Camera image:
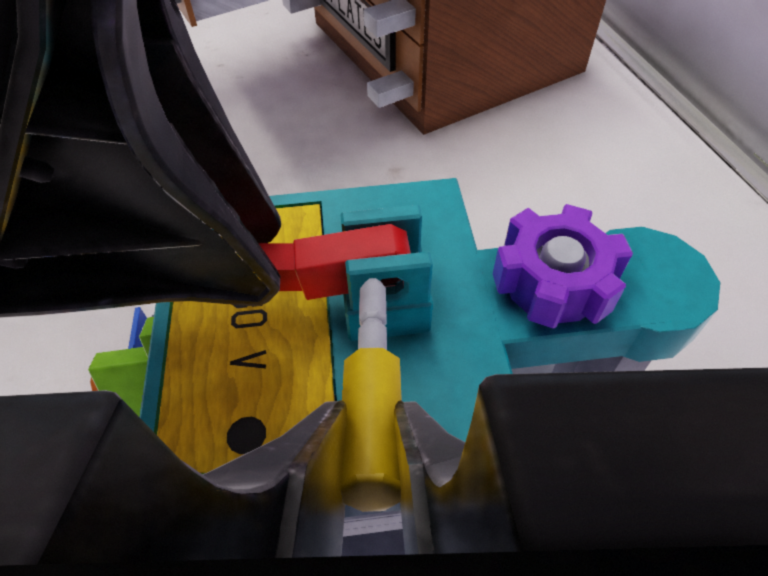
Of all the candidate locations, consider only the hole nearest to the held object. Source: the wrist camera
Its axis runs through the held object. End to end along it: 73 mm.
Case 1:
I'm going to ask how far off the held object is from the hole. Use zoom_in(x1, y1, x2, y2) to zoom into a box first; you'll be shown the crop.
zoom_in(310, 200, 460, 350)
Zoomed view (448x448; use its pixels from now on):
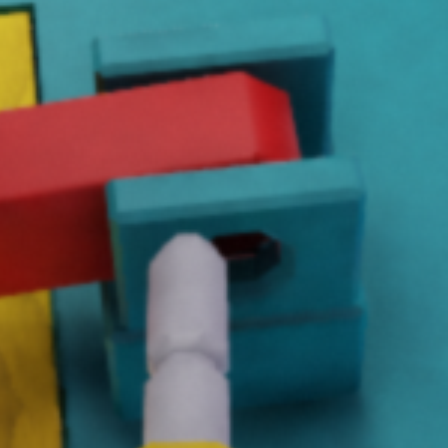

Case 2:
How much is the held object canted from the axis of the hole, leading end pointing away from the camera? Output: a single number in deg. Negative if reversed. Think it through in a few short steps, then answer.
Leading end at (188, 250)
20 mm back along its center line: (187, 384)
If it were straight, that would be at (207, 410)
The difference has a component of 23.8 px closer to the camera
At about 5.36 px/mm, that's 23.8 / 5.36 = 4.4 mm
Its back end leans asin(4.4 / 20) = 13° that way, so its leading end points farther from the camera
Final answer: 13

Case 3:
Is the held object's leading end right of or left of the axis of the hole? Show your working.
Leading end at (188, 250), hole at (240, 266)
Gap along the axis ≈ 3.7 mm
Pushed straight in, it lands at (185, 223)
Its miss has a component of 49.4 px left
Scale that way ≈ 9.1 px/mm
Offset = 49.4 / 9.1 = 5.4 mm
Final answer: left

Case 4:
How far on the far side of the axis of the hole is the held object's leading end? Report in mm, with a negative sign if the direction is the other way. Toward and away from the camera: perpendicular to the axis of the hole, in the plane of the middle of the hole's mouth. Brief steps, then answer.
Leading end at (188, 250), hole at (240, 266)
Gap along the axis ≈ 3.7 mm
Pushed straight in, it lands at (185, 223)
Its miss has a component of 49.5 px closer to the camera
Scale that way ≈ 5.45 px/mm
Offset = 49.5 / 5.45 = 9.1 mm
Final answer: -9.1

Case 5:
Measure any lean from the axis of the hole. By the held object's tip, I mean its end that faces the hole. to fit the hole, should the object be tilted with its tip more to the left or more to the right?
left

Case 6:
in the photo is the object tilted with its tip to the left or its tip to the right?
right

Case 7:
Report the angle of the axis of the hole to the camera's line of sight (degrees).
54°

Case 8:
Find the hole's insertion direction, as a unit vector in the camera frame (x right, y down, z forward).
[-0.10, -0.80, 0.59]

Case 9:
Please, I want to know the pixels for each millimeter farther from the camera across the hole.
5.2
